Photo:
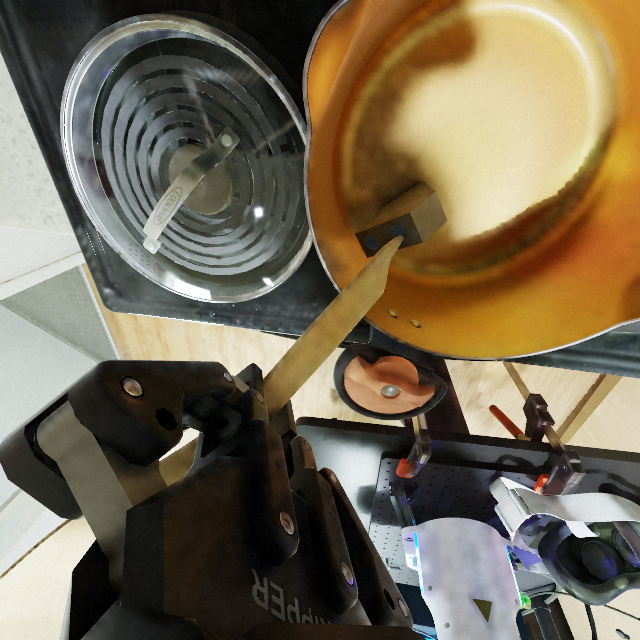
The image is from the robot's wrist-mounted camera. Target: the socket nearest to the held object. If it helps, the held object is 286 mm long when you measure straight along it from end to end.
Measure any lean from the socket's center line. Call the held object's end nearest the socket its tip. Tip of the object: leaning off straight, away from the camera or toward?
Toward

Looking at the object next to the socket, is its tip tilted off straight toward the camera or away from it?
Its tip is tilted off toward the camera.

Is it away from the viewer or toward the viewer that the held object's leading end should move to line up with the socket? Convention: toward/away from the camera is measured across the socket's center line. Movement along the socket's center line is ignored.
Away

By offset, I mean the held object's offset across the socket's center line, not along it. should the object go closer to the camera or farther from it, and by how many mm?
farther from the camera, 4.3 mm

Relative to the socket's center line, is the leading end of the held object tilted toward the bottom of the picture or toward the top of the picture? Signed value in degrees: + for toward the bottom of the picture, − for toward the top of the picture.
-6

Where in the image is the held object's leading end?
(400, 237)

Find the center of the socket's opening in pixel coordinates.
(398, 233)

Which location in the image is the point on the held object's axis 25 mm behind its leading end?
(381, 257)

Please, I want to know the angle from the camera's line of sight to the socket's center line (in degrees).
42

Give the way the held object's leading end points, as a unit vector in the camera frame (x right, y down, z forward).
[0.63, -0.68, 0.38]

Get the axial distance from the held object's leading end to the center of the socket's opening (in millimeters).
5.1

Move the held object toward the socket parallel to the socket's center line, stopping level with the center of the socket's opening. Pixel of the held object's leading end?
(404, 233)
